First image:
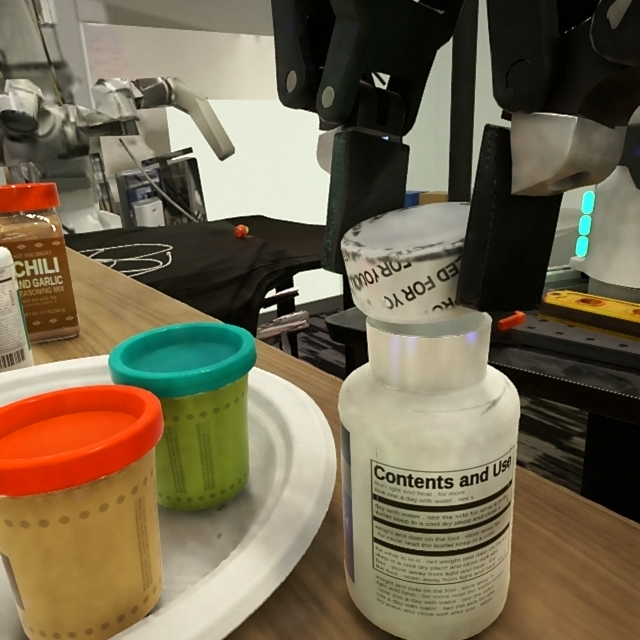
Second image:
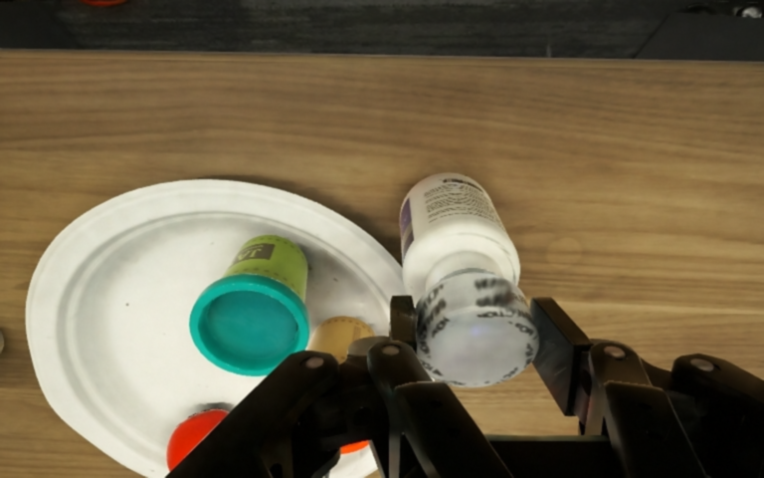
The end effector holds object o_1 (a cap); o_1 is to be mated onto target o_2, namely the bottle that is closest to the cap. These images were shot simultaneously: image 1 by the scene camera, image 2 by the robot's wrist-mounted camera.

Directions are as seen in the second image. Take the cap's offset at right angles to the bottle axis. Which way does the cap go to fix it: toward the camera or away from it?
Away from the camera, 2.2 mm.
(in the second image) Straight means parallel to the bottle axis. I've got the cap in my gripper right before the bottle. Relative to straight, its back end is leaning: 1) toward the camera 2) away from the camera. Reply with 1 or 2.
2
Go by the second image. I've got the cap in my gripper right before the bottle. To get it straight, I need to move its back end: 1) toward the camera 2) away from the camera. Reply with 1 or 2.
1
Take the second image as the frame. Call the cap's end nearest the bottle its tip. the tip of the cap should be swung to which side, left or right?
left
